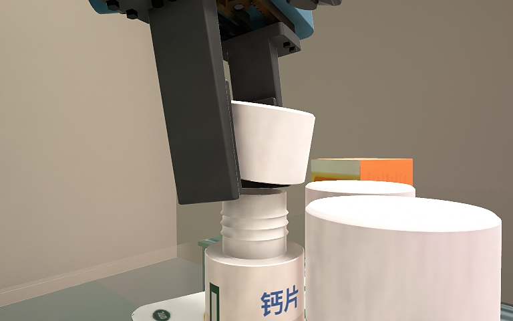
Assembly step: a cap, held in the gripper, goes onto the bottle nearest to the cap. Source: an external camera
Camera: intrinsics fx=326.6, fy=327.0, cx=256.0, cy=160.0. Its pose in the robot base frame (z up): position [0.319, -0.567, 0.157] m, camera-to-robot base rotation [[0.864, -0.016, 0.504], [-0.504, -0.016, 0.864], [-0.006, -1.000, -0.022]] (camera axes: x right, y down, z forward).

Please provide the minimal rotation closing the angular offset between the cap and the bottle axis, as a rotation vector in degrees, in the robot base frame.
[-8, -5, 0]

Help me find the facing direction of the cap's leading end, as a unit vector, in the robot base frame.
[-0.09, 0.15, -0.98]

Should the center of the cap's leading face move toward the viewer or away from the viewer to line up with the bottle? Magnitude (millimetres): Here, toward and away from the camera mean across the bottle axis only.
Hard to tell from this view: probably between 11.0 mm toward and 4.0 mm away. I'd look again from closer, or from another side.

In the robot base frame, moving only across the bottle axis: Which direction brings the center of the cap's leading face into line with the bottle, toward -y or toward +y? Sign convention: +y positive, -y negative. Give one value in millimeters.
-0.1

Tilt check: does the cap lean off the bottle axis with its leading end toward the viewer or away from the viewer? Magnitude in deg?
away, 4.7°

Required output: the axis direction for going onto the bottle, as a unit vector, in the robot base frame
[0.00, 0.00, -1.00]
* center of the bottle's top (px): (254, 191)
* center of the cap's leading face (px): (255, 173)
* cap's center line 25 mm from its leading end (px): (264, 112)
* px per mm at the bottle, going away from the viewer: 0.3
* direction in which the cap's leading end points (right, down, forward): [-0.15, 0.98, 0.10]
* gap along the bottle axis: 7.2 mm
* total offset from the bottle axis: 0.5 mm
